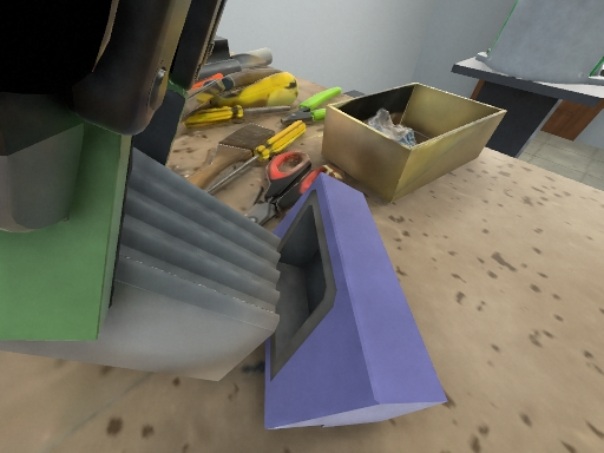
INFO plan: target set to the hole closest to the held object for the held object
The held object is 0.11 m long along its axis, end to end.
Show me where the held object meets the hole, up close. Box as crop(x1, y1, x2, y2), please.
crop(0, 93, 360, 453)
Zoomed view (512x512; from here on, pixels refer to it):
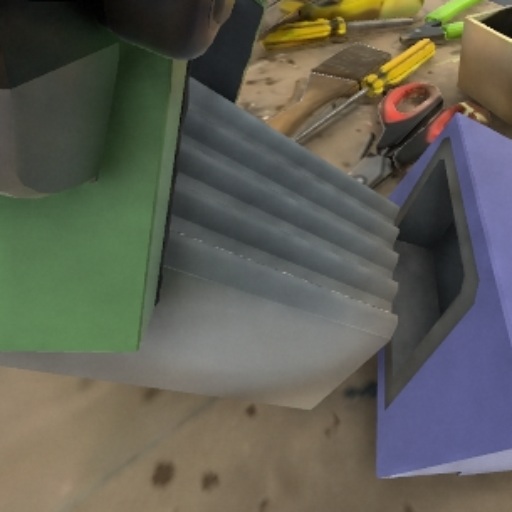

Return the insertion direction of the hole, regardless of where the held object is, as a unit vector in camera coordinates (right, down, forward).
[0.83, 0.31, 0.45]

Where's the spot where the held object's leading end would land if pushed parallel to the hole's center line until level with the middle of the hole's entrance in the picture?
x=389, y=300

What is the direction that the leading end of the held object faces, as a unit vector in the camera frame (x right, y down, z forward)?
[0.68, 0.48, 0.55]

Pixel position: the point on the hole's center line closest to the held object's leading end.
x=389, y=249

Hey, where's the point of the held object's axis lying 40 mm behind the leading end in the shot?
x=180, y=225

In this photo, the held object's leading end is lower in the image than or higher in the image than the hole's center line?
lower

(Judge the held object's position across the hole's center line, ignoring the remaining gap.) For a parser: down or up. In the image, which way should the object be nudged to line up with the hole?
up

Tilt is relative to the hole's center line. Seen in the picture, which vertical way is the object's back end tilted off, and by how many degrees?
Up, 10°

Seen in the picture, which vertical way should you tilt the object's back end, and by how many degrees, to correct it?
Down, 10°

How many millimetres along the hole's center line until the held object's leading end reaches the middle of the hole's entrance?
8.1 mm

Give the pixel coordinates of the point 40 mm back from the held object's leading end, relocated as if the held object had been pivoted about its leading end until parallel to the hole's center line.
x=162, y=259

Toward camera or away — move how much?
11.1 mm toward the camera.

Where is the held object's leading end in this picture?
x=359, y=295

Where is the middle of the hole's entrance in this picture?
x=420, y=257

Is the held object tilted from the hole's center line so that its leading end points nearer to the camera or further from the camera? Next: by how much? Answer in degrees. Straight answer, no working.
further, 11°

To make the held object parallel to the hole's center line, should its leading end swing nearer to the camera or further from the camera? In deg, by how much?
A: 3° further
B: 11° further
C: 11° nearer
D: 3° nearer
C
